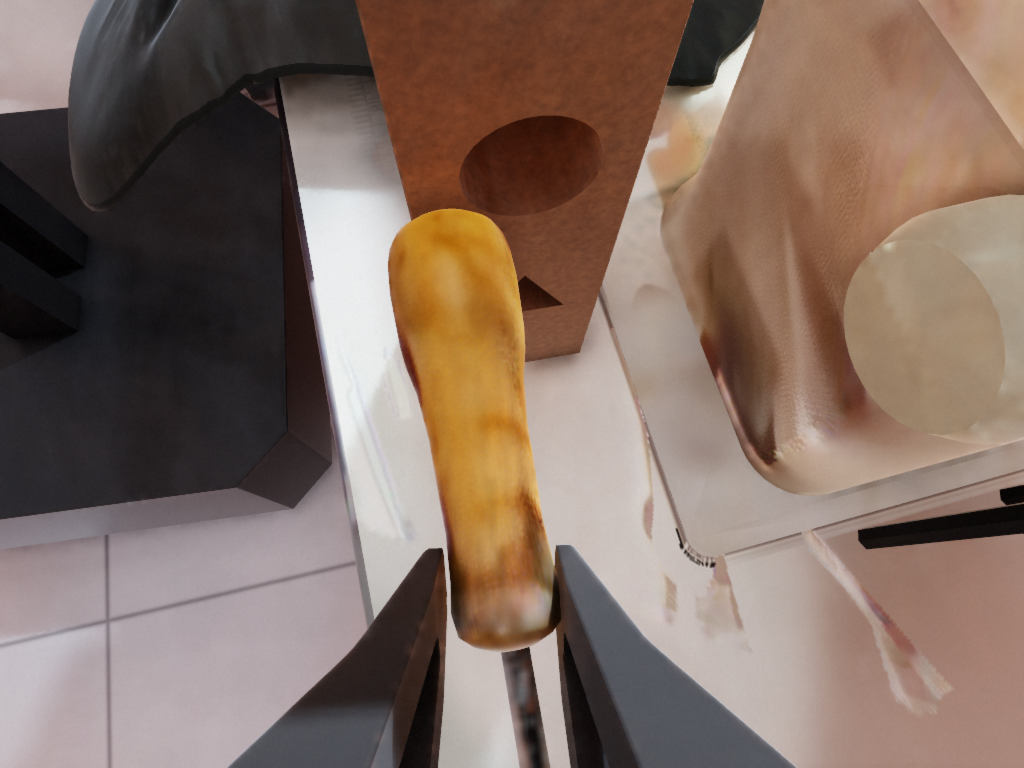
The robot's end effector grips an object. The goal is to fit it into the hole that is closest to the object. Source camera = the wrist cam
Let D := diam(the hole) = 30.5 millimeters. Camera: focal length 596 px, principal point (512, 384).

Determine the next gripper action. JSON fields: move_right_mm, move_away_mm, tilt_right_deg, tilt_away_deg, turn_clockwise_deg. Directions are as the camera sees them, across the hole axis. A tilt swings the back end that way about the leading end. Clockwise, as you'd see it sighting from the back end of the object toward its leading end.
{"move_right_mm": 20.1, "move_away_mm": -1.6, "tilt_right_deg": 1, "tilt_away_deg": -3, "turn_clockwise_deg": 0}

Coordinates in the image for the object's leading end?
(443, 225)

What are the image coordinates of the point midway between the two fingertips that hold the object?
(500, 572)

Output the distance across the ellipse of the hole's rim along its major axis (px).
149 px

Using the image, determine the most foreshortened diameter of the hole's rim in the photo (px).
94 px

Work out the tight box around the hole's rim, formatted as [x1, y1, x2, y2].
[458, 115, 604, 215]

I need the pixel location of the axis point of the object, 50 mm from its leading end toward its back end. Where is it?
(483, 462)

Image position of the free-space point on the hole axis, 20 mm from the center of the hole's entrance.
(551, 254)

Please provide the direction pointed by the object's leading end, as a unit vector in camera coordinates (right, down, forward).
[-0.17, -0.95, 0.26]

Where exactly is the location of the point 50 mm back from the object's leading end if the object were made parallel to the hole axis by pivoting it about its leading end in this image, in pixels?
(485, 459)

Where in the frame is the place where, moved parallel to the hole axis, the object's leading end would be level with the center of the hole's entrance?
(438, 196)
